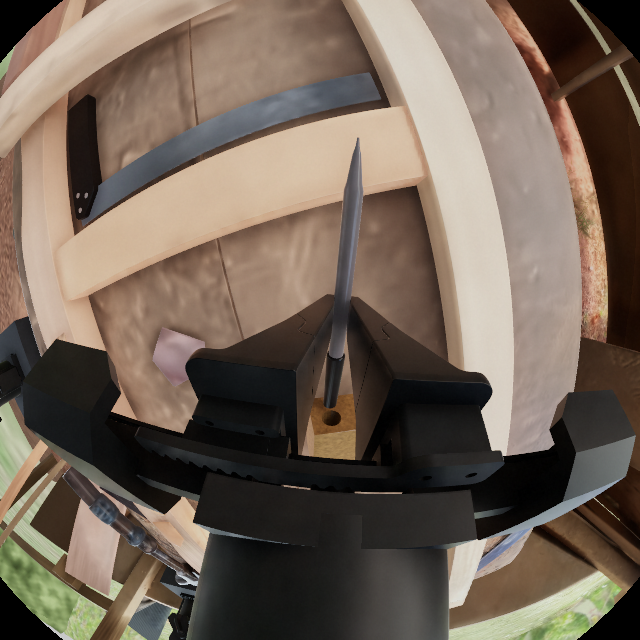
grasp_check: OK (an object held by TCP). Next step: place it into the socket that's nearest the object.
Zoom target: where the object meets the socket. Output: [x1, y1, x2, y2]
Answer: [280, 350, 380, 450]
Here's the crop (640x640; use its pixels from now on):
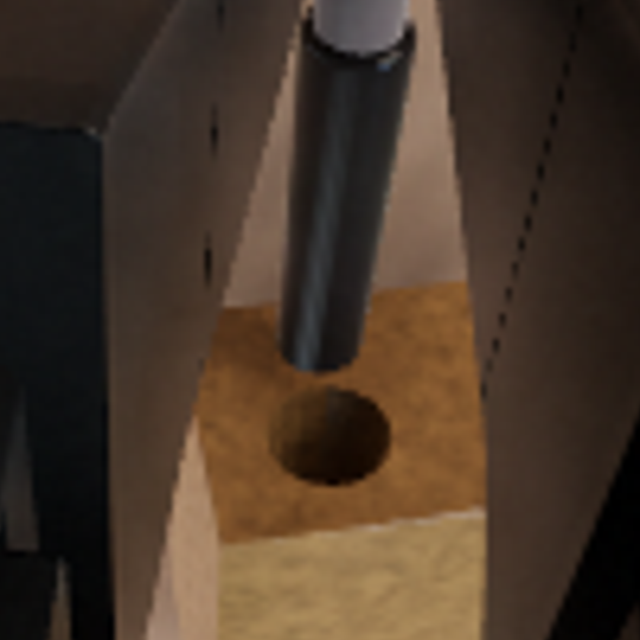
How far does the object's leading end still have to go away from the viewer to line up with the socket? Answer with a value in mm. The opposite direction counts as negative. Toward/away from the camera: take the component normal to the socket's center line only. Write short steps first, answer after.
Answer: Leading end at (317, 349), socket at (329, 435)
Gap along the axis ≈ 4.4 mm
Pushed straight in, it lands at (314, 377)
Its miss has a component of 56.2 px away from the viewer
Scale that way ≈ 8.03 px/mm
Offset = 56.2 / 8.03 = 7.0 mm
Final answer: -7.0
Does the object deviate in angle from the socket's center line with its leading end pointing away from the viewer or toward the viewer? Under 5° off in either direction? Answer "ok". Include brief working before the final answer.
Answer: If it were straight, the object would be seen about 39° from end-on
It's seen about 37° from end-on
Its tail end leans 39 - 37 = 2° toward the viewer, so its leading end points away from the viewer
Final answer: ok
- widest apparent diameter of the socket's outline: 127 px
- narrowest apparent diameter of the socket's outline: 99 px
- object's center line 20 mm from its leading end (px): (335, 215)
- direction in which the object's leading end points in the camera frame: [-0.05, 0.81, 0.58]
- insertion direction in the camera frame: [-0.04, 0.83, 0.56]
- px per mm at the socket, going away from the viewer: 8.2
